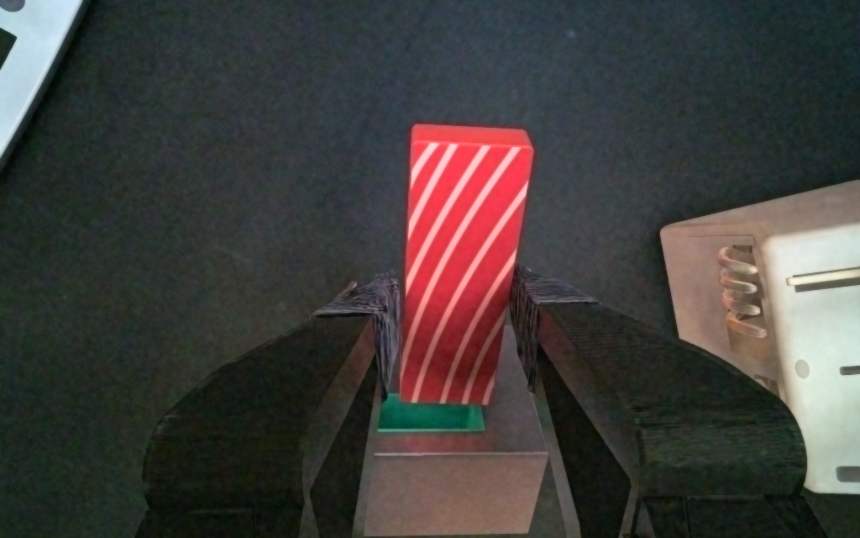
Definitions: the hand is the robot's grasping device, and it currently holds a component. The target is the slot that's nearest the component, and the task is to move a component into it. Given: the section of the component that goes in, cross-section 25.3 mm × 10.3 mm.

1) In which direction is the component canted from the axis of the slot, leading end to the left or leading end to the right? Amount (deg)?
0°
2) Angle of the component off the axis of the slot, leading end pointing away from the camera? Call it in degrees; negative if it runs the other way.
0
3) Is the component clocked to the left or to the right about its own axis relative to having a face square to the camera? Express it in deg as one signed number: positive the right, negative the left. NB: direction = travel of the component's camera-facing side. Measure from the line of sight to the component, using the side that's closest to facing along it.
7
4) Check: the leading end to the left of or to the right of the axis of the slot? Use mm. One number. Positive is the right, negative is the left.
4.5
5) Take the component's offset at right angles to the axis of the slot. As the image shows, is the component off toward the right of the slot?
Yes
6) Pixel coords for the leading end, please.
[444, 391]
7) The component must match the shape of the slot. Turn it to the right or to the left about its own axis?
Right
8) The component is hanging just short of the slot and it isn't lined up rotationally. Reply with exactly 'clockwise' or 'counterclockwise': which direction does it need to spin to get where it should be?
counterclockwise
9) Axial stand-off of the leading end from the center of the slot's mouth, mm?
5.0 mm
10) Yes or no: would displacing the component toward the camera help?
Yes
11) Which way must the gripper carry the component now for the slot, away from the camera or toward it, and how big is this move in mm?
Toward the camera, 3.7 mm.
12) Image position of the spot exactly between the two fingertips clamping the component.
[455, 282]
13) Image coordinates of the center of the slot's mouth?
[426, 411]
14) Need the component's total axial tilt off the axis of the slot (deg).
1°
